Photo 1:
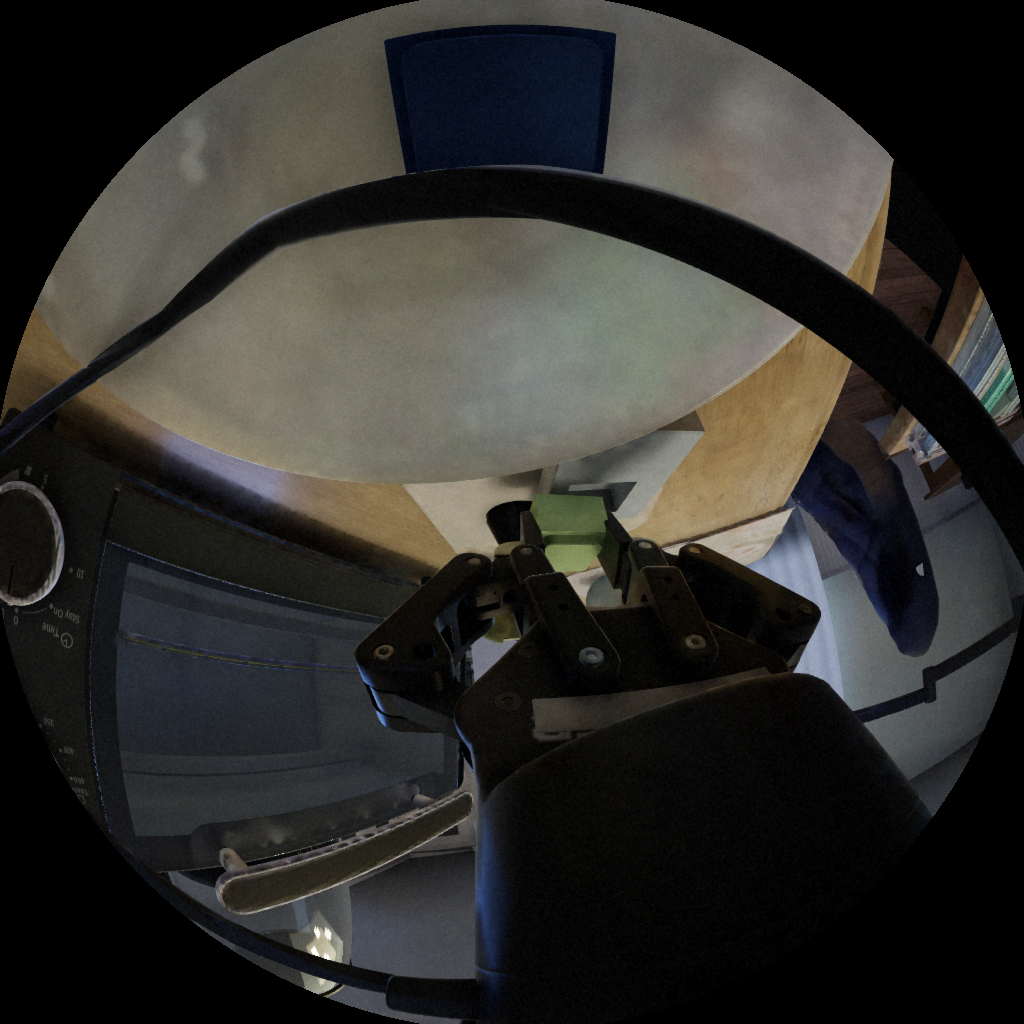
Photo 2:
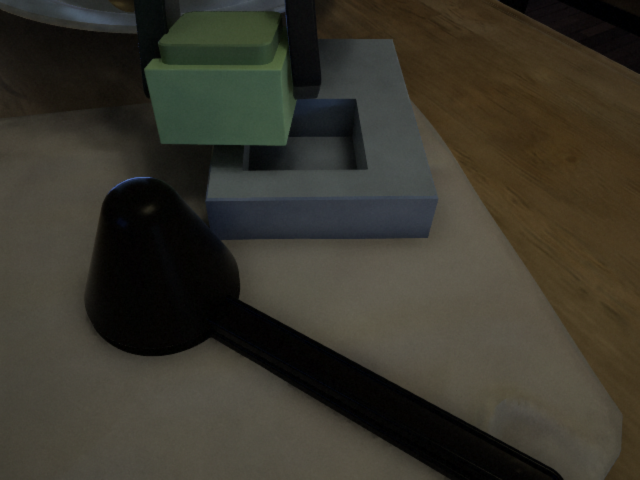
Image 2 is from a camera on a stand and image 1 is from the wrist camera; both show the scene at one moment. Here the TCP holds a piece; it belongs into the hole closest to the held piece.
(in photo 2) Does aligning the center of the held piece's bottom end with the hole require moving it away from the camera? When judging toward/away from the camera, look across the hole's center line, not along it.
Yes

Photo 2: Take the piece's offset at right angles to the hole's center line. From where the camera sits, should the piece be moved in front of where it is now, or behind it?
behind

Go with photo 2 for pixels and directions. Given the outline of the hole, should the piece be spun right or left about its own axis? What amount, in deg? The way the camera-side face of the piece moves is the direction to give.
Right, 7°

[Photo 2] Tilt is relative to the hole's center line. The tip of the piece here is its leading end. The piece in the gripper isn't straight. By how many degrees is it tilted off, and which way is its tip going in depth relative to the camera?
10°, tip toward the camera

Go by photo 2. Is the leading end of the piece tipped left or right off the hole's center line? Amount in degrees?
Right, 2°

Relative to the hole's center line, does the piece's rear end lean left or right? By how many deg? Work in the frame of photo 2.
Left, 2°

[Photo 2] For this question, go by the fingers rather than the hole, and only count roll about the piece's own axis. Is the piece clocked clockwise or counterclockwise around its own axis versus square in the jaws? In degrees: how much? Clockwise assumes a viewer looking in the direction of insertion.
Clockwise, 8°
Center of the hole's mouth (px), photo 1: (595, 499)
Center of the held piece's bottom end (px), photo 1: (560, 515)
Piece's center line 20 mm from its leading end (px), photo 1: (566, 551)
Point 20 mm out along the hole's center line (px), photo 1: (603, 537)
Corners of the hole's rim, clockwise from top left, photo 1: (570, 485), (637, 481), (616, 511), (557, 516)
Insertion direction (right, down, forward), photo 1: [-0.10, -0.90, 0.42]
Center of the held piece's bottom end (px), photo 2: (234, 116)
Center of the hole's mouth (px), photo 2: (303, 131)
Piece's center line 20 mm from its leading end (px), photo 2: (225, 42)
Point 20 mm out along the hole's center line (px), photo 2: (304, 68)
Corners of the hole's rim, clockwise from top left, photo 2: (247, 98), (356, 98), (368, 169), (242, 170)
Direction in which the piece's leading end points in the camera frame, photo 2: [0.02, 0.78, 0.62]
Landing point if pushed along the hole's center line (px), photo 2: (236, 135)
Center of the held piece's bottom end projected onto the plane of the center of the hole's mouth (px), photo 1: (558, 503)
